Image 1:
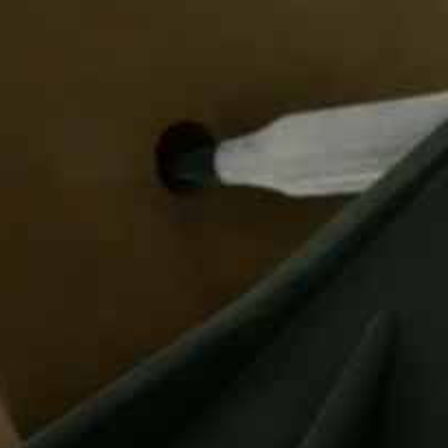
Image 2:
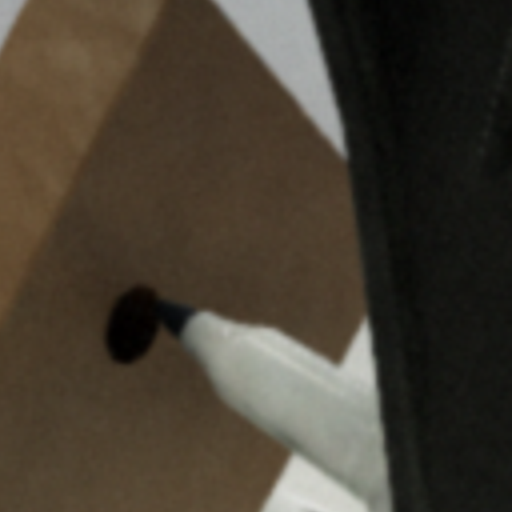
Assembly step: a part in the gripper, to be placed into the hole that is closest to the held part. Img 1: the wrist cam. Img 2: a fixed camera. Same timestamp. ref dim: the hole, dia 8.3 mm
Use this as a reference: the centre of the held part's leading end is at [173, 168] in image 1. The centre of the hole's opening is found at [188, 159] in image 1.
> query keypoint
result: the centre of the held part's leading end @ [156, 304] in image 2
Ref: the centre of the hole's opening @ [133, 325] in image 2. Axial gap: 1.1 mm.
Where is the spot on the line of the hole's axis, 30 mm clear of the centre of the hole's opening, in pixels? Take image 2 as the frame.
[396, 406]

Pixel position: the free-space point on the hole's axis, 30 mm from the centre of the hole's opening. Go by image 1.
[386, 140]

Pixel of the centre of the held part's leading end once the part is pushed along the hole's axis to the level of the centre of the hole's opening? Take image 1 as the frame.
[167, 168]

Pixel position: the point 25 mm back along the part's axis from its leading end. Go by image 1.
[379, 146]

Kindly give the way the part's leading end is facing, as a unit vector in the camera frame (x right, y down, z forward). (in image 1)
[-0.89, 0.10, 0.45]

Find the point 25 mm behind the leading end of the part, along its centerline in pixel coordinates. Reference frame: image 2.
[324, 415]

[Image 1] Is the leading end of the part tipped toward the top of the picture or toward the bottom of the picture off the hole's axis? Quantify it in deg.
down, 1°

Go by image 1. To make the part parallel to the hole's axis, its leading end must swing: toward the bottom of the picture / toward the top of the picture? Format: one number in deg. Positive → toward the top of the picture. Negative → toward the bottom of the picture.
1

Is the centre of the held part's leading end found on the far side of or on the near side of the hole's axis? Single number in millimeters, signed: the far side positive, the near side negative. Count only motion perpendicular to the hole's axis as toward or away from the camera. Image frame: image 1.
-2.7

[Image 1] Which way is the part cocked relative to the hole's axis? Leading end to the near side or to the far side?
near side

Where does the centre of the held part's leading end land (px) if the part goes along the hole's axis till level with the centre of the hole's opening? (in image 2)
[148, 301]

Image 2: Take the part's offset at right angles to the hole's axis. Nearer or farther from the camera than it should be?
farther

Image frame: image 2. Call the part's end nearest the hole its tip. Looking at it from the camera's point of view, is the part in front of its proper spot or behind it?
behind

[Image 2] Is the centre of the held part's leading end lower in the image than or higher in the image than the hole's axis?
higher
